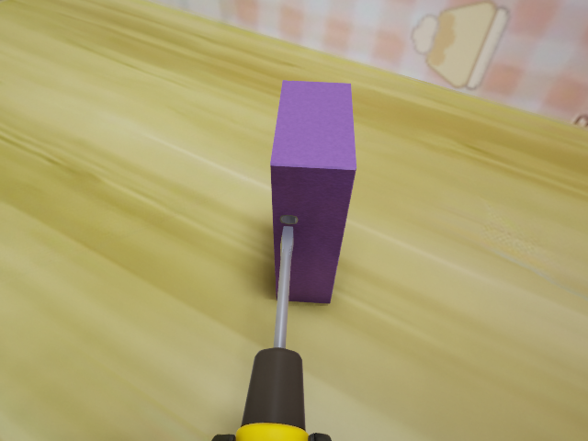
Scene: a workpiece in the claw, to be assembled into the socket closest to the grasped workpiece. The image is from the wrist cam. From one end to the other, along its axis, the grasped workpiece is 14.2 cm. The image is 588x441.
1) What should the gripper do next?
Shift the workpiece 3.6 mm to the far side. Then push it straight in.
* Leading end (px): (288, 226)
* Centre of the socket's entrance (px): (288, 219)
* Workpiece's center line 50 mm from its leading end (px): (277, 371)
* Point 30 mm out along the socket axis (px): (282, 291)

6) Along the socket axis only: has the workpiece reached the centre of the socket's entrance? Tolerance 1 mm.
No
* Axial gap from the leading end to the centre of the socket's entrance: 6.3 mm
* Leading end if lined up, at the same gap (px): (287, 233)
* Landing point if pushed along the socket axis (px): (289, 213)
